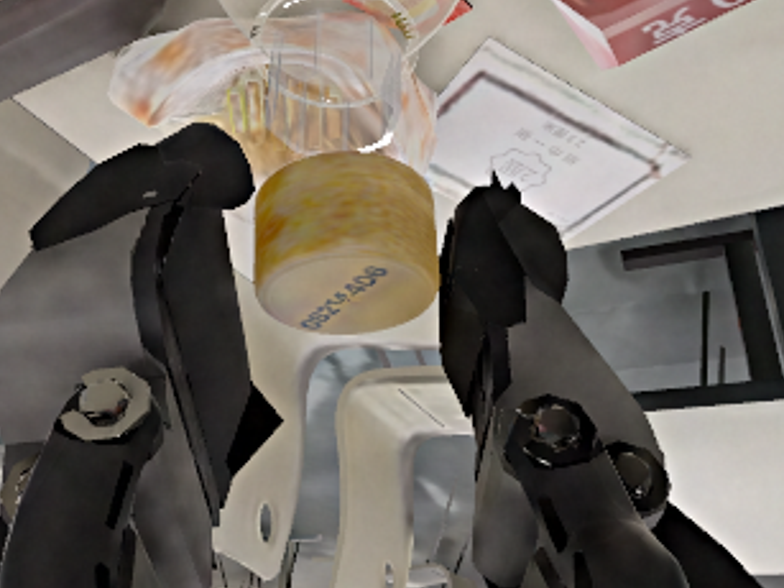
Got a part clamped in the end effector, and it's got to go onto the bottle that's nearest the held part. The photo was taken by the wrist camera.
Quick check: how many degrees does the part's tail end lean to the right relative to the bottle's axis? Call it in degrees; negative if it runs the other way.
3
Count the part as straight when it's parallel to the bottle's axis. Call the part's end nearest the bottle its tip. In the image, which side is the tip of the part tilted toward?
Left
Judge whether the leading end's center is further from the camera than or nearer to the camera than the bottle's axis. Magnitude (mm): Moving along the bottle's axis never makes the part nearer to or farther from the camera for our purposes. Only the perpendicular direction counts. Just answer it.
2.9 mm further
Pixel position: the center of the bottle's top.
(332, 117)
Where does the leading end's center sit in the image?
(344, 206)
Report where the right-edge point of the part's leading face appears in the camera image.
(432, 205)
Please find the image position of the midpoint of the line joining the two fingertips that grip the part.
(345, 223)
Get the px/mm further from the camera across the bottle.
3.9
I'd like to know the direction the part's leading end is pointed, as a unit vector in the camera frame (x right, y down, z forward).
[-0.03, -0.87, 0.49]
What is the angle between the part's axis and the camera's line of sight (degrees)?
55
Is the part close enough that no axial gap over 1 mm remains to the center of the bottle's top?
No
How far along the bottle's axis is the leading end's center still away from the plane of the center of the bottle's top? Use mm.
16.0 mm
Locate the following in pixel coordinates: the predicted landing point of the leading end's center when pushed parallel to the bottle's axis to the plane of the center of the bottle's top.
(346, 129)
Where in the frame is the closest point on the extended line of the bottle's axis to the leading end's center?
(328, 195)
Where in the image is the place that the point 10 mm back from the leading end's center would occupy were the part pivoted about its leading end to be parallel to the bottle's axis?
(342, 258)
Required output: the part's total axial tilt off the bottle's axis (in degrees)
4
